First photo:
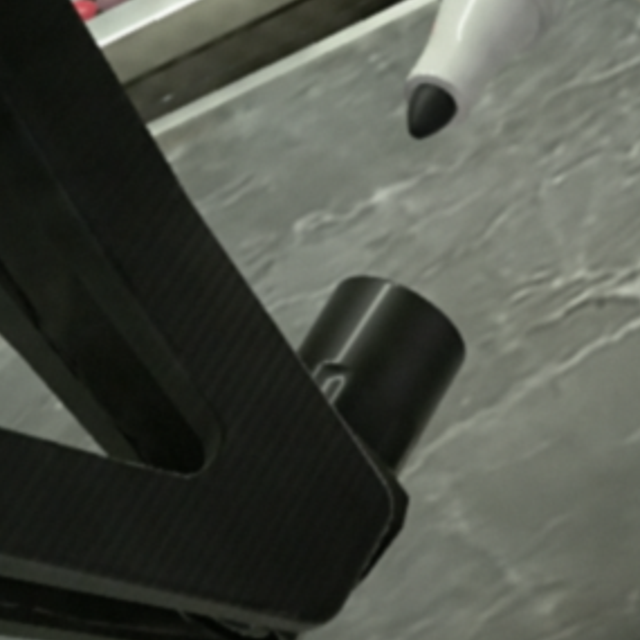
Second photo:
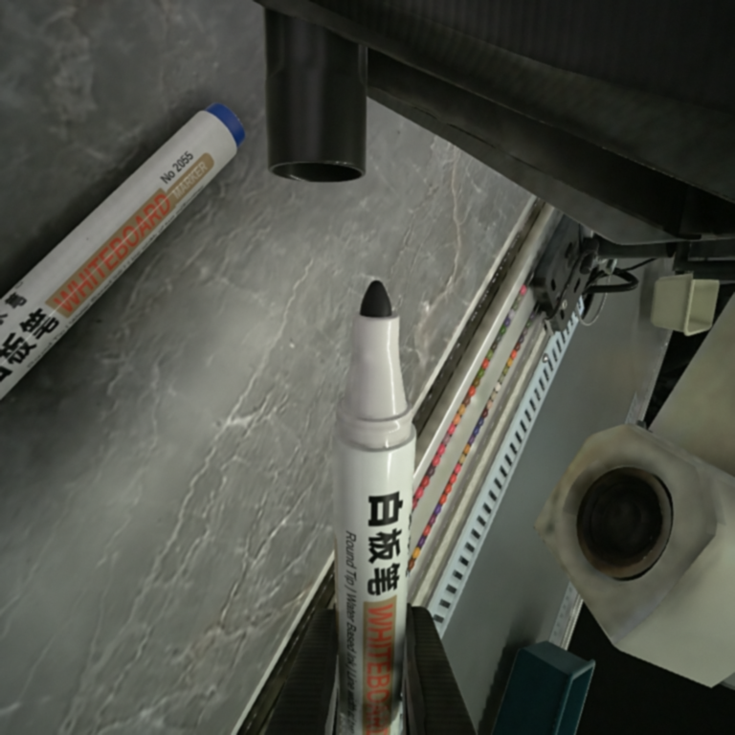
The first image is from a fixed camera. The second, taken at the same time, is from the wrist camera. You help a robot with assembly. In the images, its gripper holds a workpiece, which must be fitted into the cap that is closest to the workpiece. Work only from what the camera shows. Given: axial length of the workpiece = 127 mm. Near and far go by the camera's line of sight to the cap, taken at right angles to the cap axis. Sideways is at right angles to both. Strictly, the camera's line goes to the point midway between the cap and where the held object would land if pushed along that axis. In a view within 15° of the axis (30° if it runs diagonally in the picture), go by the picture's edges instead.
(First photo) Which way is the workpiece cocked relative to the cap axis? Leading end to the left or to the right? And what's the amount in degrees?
1 deg right

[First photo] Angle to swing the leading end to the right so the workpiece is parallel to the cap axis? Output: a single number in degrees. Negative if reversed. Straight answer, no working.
-1

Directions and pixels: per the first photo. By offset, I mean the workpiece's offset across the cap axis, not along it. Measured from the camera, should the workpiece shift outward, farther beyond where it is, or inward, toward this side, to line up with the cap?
Outward

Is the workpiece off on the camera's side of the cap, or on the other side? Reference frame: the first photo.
the camera's side

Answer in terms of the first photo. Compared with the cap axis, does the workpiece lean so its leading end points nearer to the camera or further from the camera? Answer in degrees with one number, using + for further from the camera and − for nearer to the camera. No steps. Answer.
-6
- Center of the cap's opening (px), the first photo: (400,324)
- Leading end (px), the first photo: (414,135)
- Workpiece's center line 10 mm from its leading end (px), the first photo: (455,68)
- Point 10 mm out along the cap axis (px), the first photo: (446,247)
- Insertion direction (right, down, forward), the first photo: [-0.42, 0.78, -0.45]
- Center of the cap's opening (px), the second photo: (317,173)
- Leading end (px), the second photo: (376,280)
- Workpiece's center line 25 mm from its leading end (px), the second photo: (373,435)
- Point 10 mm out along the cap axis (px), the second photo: (318,245)
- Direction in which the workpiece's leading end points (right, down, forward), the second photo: [0.01, -0.94, -0.35]
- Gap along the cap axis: 14.8 mm
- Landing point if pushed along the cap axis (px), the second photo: (378,165)
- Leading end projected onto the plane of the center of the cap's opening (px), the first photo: (342,250)

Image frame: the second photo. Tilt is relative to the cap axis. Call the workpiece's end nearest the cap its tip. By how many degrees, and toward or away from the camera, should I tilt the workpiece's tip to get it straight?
6 degrees, away from the camera.

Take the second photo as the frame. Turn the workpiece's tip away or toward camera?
away
